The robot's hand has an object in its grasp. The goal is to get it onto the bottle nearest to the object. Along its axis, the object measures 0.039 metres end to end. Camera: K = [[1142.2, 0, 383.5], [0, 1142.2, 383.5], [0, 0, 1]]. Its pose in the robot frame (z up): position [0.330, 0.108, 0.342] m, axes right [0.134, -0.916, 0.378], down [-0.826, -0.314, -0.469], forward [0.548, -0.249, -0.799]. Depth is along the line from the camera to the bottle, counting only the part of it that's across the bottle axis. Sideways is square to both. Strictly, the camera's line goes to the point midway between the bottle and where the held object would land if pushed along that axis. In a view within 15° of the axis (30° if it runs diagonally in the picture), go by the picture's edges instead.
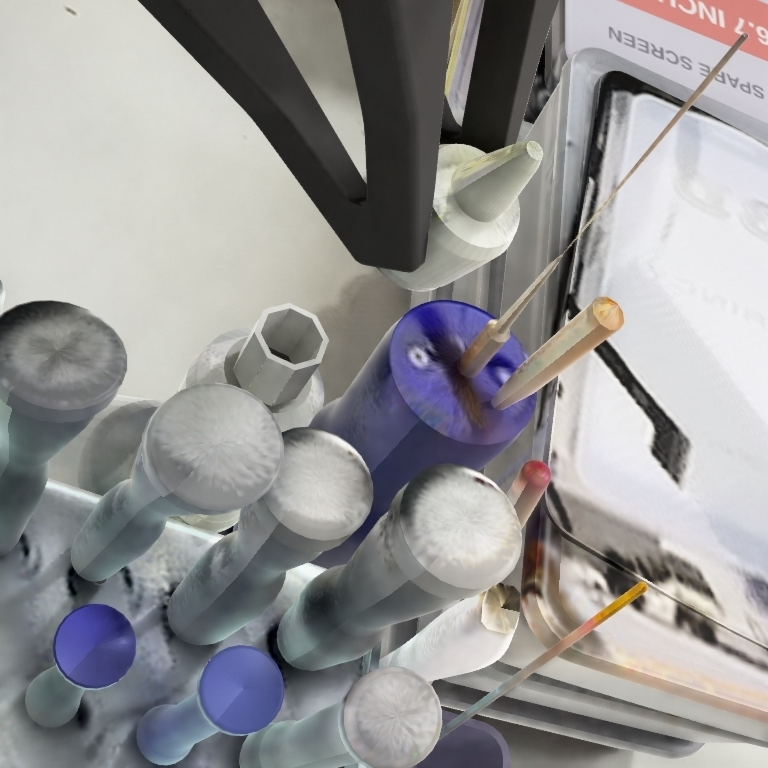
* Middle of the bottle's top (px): x=292, y=335
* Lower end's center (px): x=409, y=237
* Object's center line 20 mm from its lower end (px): x=470, y=196
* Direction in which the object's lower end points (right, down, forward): [-0.53, 0.26, 0.81]
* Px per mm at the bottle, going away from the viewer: 3.5
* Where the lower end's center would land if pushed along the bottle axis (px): x=316, y=371
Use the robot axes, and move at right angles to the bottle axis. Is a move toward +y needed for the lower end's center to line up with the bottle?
Yes
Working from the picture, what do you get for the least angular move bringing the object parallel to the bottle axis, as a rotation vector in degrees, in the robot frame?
[-12, 9, 0]
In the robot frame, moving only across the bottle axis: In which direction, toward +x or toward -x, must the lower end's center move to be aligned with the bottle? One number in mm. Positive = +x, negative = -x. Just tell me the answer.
+7
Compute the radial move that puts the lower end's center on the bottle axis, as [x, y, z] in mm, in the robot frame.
[7.4, 7.4, 0.0]
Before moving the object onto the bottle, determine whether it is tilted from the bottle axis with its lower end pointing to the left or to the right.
Left
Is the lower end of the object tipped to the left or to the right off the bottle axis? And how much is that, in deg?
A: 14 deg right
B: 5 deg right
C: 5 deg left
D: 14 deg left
D
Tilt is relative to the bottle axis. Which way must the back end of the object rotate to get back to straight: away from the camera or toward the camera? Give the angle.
Away from the camera, 5°
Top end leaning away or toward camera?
toward
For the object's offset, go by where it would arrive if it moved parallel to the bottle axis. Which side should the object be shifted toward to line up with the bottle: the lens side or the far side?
the far side
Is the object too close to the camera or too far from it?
Too close
